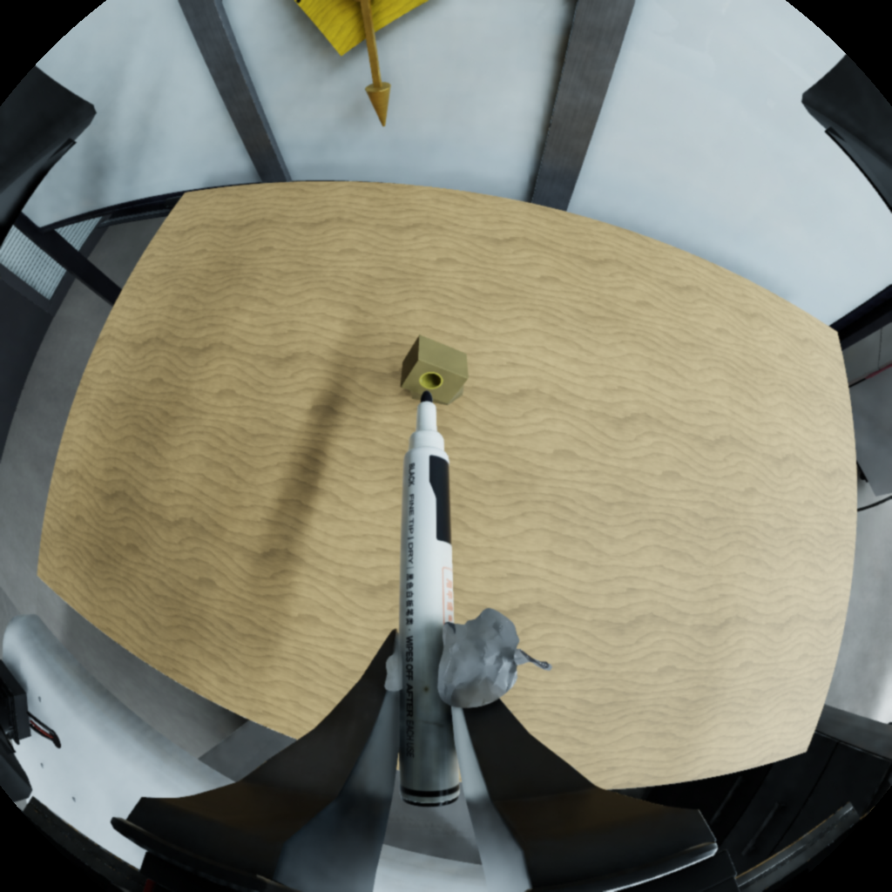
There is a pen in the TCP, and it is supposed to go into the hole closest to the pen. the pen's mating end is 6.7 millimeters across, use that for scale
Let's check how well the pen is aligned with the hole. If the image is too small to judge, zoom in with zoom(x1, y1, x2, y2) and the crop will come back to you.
zoom(370, 340, 500, 470)
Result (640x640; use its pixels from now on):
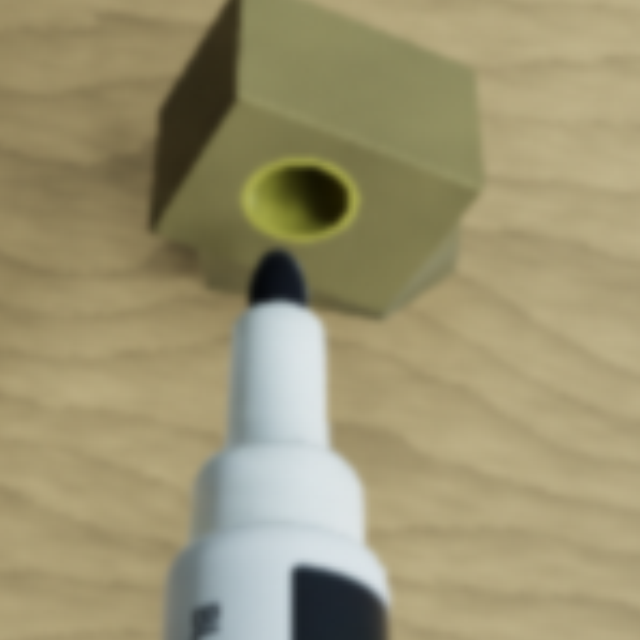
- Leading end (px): (278,253)
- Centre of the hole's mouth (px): (300,200)
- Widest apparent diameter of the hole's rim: 99 px
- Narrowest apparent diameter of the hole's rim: 70 px
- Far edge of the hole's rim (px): (299,235)
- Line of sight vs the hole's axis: 44 degrees
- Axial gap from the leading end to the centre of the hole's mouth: 6 mm
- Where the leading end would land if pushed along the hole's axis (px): (279,198)
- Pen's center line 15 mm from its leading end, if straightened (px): (275,408)
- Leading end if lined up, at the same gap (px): (299,255)
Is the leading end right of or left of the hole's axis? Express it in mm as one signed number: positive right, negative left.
-2
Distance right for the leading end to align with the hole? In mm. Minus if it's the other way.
2
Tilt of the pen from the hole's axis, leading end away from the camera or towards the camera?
Towards
